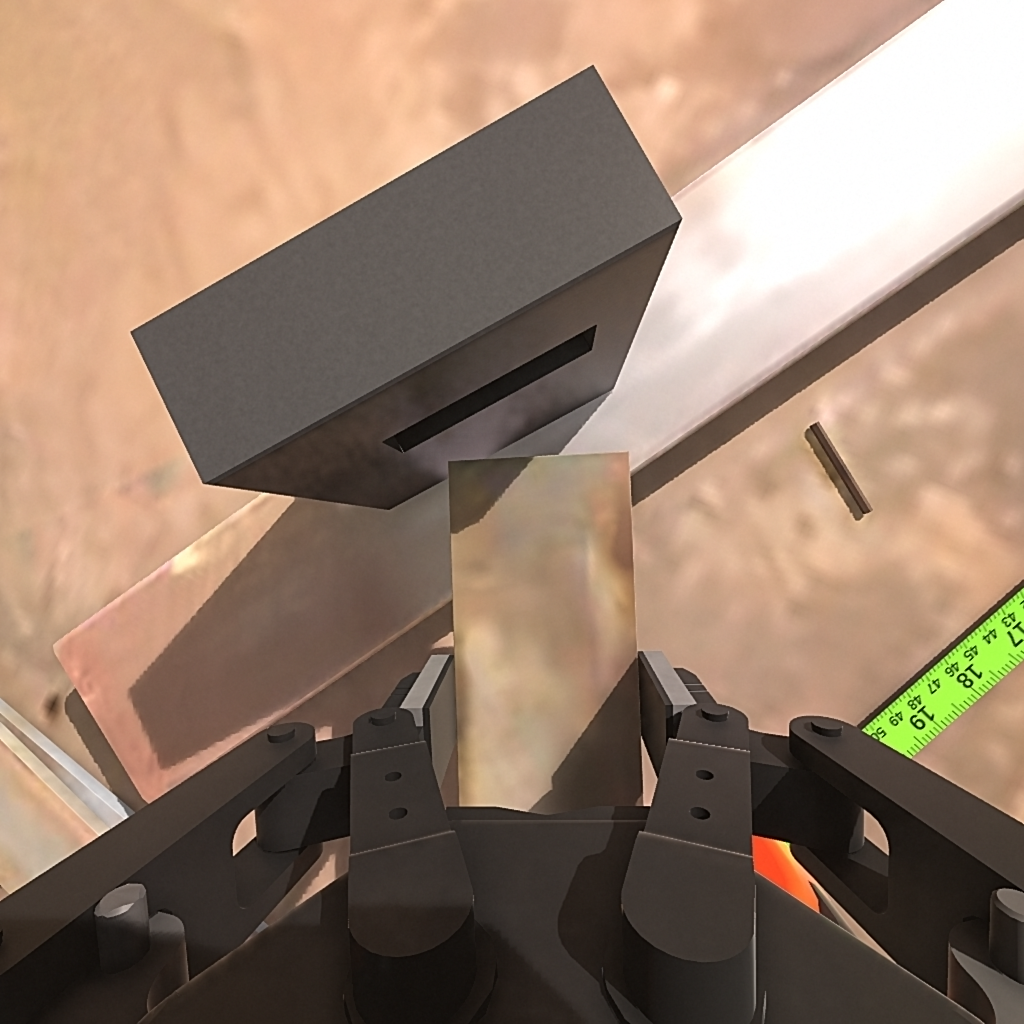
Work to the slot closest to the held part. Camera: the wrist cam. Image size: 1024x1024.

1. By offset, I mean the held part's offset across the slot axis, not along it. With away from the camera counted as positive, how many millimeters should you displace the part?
-24.9 mm

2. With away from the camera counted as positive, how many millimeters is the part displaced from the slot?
24.9 mm

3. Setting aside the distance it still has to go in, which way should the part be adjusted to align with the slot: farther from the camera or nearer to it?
Nearer

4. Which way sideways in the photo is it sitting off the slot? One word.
right

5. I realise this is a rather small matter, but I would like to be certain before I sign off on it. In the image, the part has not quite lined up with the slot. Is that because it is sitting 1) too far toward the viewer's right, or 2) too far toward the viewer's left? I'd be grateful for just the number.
1

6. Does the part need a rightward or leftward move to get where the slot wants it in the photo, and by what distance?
Leftward, 2.4 mm

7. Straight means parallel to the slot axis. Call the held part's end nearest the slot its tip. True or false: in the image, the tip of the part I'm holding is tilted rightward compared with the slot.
True

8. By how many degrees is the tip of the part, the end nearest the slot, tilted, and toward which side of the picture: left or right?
25° to the right
